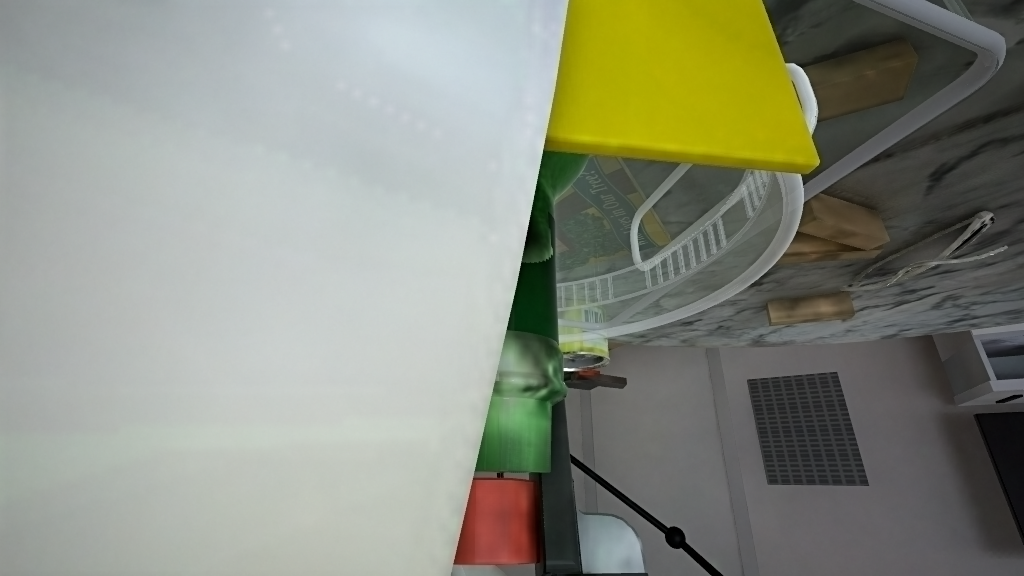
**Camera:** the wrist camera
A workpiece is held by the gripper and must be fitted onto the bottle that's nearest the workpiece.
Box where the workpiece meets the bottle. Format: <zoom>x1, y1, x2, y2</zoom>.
<zoom>410, 386, 600, 576</zoom>
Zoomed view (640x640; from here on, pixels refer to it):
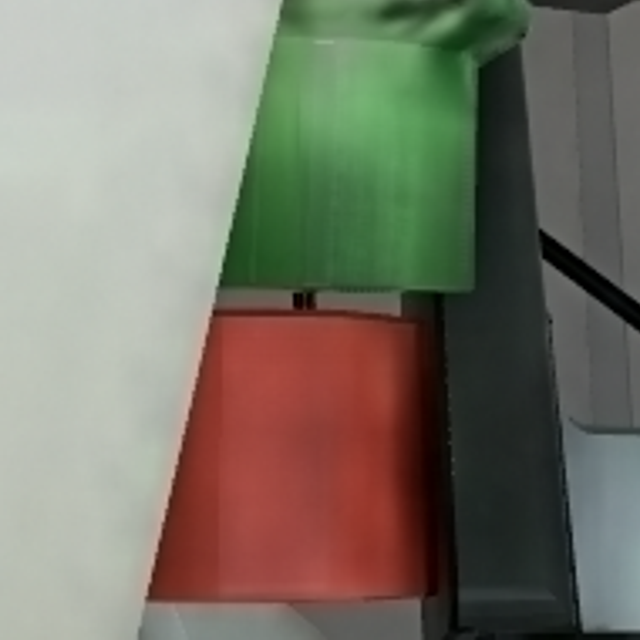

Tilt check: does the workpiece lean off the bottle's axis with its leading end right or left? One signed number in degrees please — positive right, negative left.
-1

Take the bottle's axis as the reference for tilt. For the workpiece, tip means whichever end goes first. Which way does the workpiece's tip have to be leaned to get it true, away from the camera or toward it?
Toward

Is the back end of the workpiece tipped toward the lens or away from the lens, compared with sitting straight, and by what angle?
Toward the lens, 6°

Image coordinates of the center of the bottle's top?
(302, 291)

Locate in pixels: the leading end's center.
(258, 329)

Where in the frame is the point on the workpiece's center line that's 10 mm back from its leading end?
(254, 509)

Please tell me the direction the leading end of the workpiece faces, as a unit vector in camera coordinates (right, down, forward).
[-0.01, -0.87, 0.49]

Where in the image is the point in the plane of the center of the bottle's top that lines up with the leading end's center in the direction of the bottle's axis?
(259, 292)

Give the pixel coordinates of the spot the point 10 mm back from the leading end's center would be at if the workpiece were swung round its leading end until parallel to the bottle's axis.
(253, 508)
